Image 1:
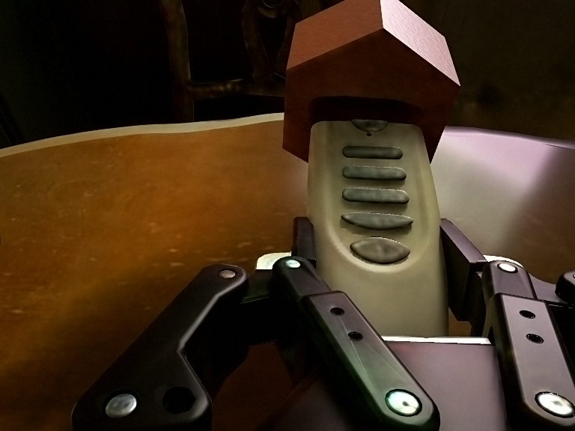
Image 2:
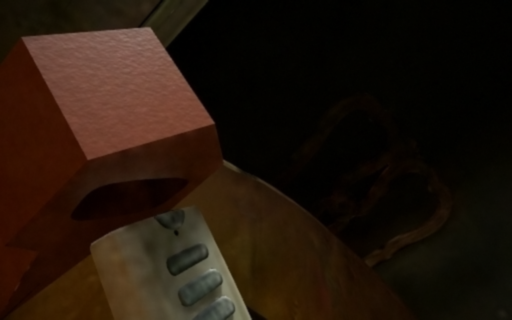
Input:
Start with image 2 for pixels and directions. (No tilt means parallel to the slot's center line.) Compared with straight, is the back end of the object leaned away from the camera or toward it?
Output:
Away from the camera

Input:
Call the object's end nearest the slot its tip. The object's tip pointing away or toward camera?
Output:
toward

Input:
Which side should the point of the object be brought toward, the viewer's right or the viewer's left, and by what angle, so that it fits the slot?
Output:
The viewer's left, 6.4°
